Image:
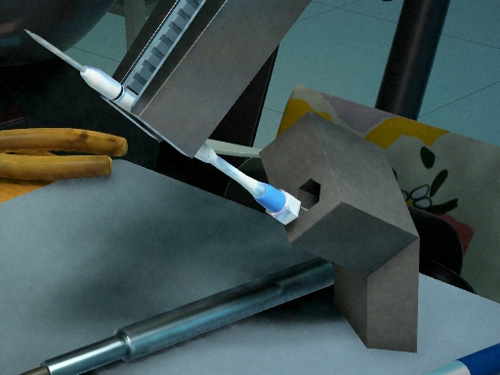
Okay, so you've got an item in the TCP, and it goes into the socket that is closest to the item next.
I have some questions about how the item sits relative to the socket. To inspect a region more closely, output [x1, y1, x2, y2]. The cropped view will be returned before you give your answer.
[160, 130, 340, 310]
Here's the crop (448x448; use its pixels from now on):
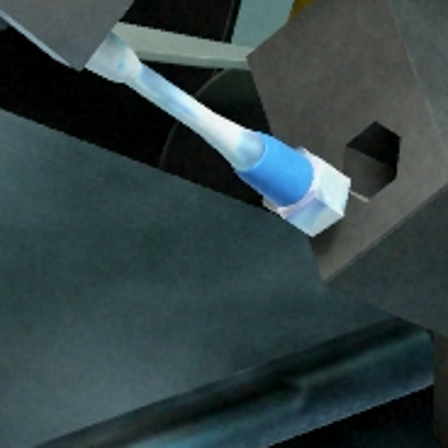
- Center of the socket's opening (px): (370, 161)
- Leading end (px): (321, 202)
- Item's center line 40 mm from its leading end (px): (112, 58)
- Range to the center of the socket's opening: 48.6 cm
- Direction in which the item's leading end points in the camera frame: [0.61, 0.42, 0.67]
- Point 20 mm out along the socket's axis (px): (259, 110)
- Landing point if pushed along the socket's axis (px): (344, 212)
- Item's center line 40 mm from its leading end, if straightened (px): (89, 98)
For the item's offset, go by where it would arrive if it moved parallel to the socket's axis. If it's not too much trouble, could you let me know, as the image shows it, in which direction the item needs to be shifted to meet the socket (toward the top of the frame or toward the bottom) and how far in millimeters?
Toward the top of the frame, 7 mm
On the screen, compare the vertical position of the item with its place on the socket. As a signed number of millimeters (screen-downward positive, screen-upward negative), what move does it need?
-7 mm
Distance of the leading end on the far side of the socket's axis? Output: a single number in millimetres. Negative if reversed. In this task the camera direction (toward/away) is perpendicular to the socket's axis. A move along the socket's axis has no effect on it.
0
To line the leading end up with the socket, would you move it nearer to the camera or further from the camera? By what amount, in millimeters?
0 mm
